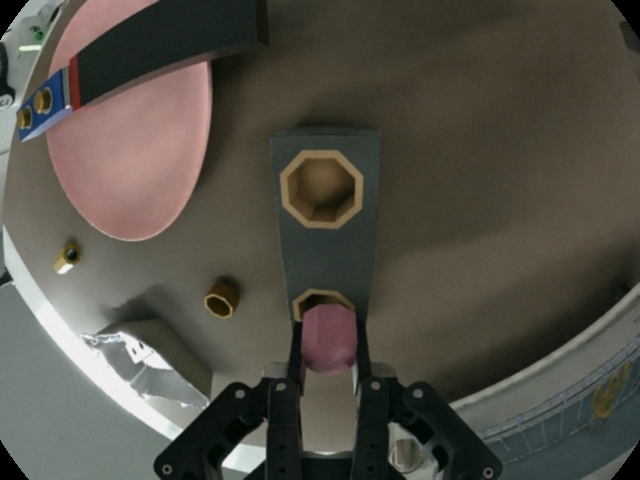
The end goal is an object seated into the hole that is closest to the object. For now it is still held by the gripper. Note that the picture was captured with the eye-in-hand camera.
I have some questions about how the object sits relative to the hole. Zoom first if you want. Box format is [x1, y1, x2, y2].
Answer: [260, 270, 380, 390]
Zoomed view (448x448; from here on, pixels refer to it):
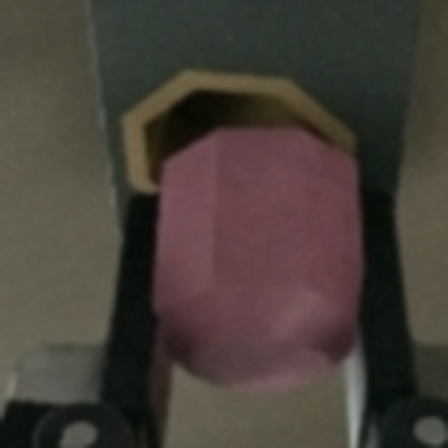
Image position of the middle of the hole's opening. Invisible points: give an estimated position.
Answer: (238, 162)
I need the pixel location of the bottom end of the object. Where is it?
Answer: (260, 182)
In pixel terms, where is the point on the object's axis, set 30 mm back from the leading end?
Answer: (258, 366)
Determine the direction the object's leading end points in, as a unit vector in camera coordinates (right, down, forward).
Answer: [0.03, -0.64, 0.77]
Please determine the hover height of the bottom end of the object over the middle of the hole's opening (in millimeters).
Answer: 6 mm
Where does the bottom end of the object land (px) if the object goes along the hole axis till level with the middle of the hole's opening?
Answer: (264, 155)
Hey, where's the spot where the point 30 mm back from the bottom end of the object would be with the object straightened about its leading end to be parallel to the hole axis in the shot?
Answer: (230, 346)
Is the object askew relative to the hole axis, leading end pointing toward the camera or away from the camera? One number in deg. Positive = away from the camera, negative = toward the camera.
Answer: -9.3
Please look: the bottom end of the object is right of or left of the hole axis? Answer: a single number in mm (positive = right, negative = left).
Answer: +4
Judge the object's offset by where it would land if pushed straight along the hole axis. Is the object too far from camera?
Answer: No
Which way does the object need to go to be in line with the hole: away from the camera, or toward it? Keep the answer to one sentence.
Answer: It needs to go away from the camera.
